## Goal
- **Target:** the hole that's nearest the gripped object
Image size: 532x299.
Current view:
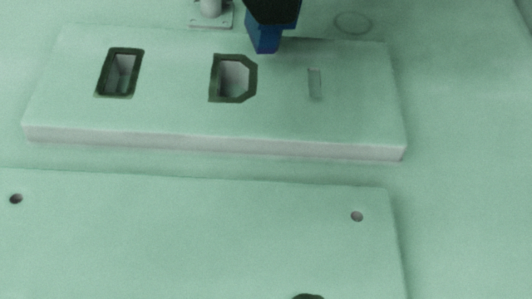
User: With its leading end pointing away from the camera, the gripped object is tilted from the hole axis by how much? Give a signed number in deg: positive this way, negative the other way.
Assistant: -4

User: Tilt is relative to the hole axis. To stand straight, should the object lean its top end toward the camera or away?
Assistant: toward

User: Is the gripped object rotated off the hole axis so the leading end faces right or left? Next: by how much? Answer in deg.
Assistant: Left, 6 degrees

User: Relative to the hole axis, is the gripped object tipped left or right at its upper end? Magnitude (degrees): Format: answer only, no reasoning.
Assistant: Right, 6 degrees

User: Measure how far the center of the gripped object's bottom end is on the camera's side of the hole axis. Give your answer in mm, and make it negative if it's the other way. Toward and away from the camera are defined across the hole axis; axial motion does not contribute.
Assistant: -6.2

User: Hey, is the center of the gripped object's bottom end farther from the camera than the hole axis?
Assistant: Yes

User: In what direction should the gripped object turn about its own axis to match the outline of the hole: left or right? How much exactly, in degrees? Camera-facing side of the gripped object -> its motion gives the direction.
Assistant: Left, 18 degrees

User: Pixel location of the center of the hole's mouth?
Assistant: (233, 78)

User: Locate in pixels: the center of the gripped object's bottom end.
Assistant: (261, 38)

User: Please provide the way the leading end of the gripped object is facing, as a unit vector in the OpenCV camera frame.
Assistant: [-0.17, 0.68, 0.72]

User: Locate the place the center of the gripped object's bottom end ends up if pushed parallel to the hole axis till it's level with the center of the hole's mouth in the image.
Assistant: (259, 66)
